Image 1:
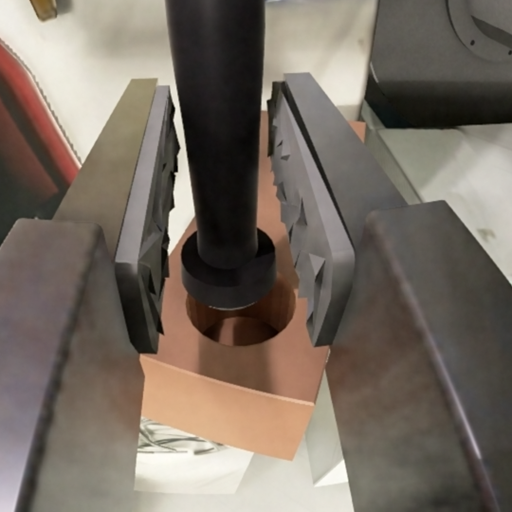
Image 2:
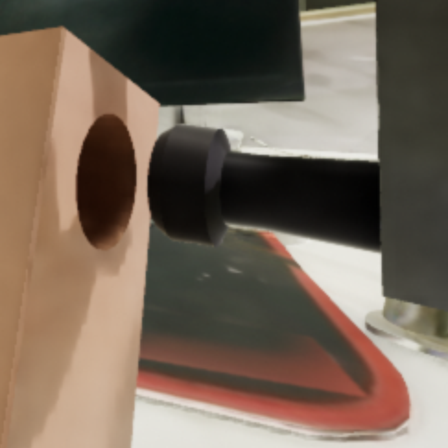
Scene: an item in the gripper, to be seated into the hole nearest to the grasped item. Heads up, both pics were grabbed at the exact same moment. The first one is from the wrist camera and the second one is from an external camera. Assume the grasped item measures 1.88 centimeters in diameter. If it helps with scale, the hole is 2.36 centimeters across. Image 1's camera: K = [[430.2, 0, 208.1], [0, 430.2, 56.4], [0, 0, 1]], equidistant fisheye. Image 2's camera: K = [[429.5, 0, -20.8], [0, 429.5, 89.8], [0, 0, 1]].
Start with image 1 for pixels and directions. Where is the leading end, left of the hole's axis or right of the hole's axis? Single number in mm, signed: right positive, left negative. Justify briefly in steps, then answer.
Leading end at (229, 279), hole at (240, 300)
Gap along the axis ≈ 8.6 mm
Pushed straight in, it lands at (230, 303)
Its miss has a component of 10.9 px left
Scale that way ≈ 4.68 px/mm
Offset = 10.9 / 4.68 = 2.3 mm
So: -2.3

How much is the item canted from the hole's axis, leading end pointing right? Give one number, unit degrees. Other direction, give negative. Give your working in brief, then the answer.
Leading end at (229, 279)
50 mm back along its center line: (216, 39)
If it were straight, that would be at (221, 42)
The difference has a component of 5.1 px left
At about 7.06 px/mm, that's 5.1 / 7.06 = 0.7 mm
Its back end leans asin(0.7 / 50) = 1° that way, so its leading end points right
So: 1

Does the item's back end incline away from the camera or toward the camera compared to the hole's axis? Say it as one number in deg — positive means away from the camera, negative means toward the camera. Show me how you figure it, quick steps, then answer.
If it were straight, the item would be seen about 39° from end-on
It's seen about 41° from end-on
Its back end leans 41 - 39 = 2° away from the camera, so its leading end points toward the camera
So: 2
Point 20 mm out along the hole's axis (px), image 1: (240, 238)
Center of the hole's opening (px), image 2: (109, 180)
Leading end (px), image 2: (164, 179)
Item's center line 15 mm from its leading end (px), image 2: (272, 193)
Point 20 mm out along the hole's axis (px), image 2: (239, 195)
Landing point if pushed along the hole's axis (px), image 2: (115, 174)

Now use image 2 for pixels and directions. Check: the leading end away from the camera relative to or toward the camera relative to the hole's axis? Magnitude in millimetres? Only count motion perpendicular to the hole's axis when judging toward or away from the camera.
Away, 2.1 mm

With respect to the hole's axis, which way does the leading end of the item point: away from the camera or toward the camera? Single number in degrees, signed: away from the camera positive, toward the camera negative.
-1
